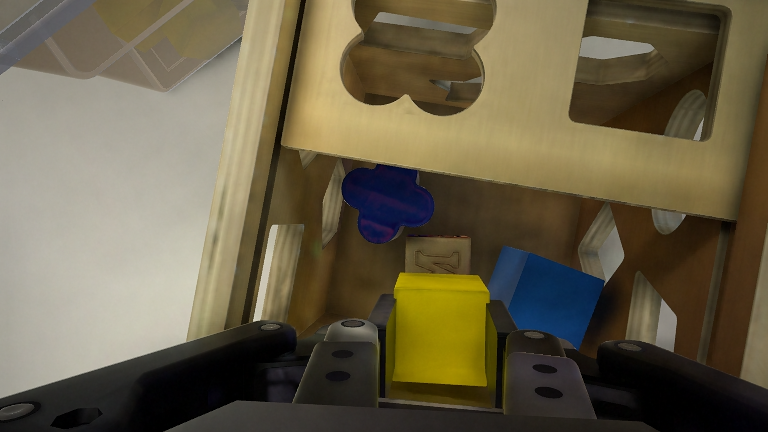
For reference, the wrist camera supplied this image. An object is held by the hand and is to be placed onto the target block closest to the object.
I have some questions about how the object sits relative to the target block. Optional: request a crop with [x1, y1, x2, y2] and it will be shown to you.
[350, 190, 540, 380]
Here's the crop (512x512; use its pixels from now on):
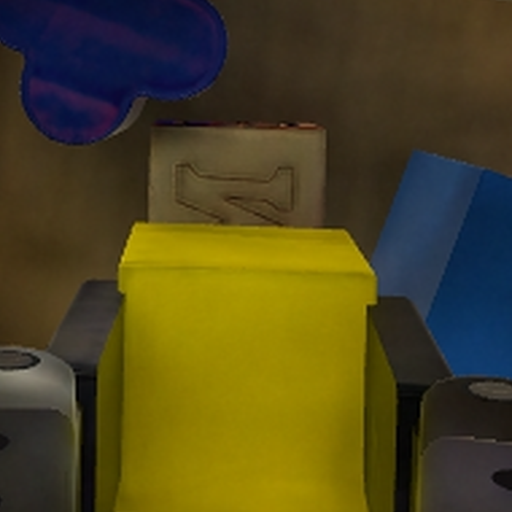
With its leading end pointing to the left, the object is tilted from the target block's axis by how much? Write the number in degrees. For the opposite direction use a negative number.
0
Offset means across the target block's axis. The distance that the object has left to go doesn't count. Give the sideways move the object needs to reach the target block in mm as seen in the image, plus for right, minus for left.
+0.8 mm
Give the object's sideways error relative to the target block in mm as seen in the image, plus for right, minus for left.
-0.8 mm
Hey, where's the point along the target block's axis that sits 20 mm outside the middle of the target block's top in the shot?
(239, 228)
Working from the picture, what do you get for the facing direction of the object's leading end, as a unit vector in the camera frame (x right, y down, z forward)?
[0.10, -0.04, 0.99]
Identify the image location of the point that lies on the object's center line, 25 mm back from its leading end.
(241, 384)
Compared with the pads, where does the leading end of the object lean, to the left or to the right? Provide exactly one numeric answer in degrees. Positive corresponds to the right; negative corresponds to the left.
-2
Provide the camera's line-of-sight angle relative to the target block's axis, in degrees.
6 degrees
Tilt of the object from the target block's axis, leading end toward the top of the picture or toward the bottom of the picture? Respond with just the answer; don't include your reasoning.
Up
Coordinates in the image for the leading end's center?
(237, 331)
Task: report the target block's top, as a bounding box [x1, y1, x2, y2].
[146, 122, 327, 309]
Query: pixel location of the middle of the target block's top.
(236, 215)
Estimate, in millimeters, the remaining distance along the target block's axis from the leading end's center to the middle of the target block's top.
Unclear from nearly end-on: roughly 28 to 49 mm. A side view would help.
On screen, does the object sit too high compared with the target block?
No
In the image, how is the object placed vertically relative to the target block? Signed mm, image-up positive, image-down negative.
-12.8 mm
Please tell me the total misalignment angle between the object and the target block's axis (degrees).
4 degrees
